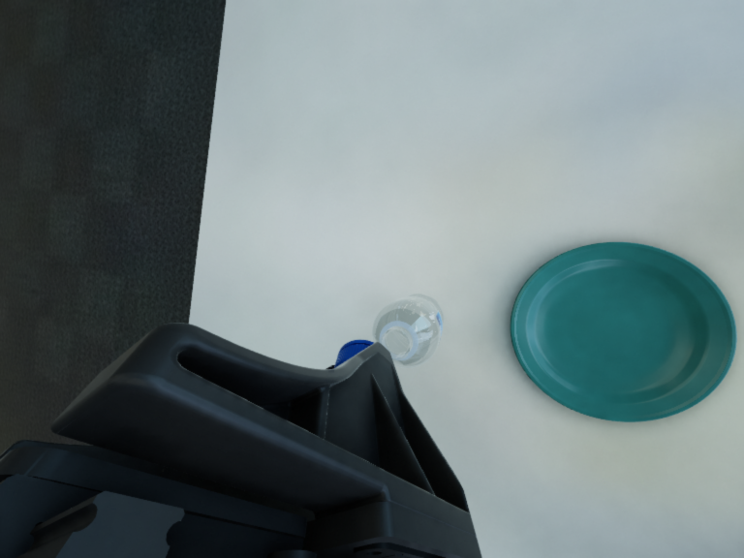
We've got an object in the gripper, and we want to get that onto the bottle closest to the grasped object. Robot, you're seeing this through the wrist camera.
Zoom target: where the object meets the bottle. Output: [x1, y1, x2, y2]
[310, 300, 420, 410]
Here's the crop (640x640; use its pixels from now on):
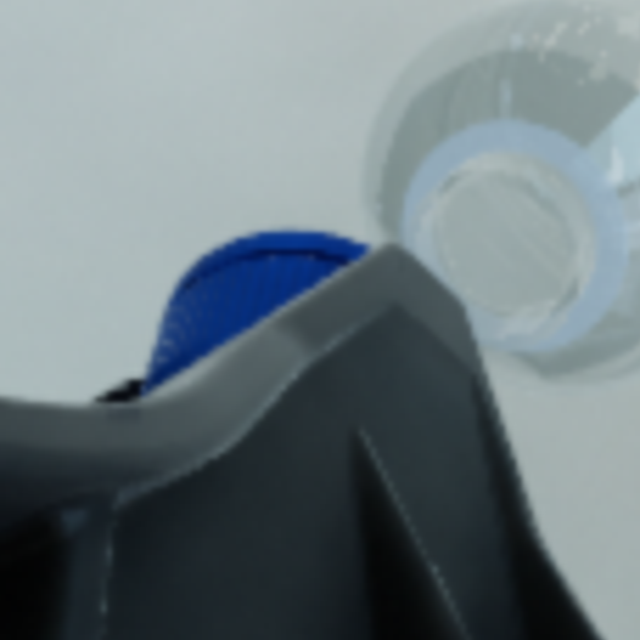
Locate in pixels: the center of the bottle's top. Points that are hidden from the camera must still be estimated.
[490, 261]
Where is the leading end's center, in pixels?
[308, 347]
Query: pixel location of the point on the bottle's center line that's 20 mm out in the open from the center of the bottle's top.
[450, 306]
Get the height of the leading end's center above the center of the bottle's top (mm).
48.0 mm
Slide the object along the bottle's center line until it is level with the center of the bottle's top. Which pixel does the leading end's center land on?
[436, 230]
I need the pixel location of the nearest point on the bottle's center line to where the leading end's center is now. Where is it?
[377, 389]
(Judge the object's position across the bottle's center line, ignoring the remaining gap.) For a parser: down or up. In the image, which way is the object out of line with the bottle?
up
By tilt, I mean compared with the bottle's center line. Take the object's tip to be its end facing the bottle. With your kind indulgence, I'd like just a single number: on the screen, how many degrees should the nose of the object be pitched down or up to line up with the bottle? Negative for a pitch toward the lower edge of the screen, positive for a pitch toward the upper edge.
-24°
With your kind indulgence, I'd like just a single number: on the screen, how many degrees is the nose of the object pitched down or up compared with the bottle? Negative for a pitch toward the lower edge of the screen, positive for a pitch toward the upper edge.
+24°
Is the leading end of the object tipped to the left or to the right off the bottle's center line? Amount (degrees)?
Left, 10°
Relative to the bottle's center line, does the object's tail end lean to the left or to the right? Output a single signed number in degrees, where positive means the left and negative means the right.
-10
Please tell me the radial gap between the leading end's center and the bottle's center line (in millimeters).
8.1 mm
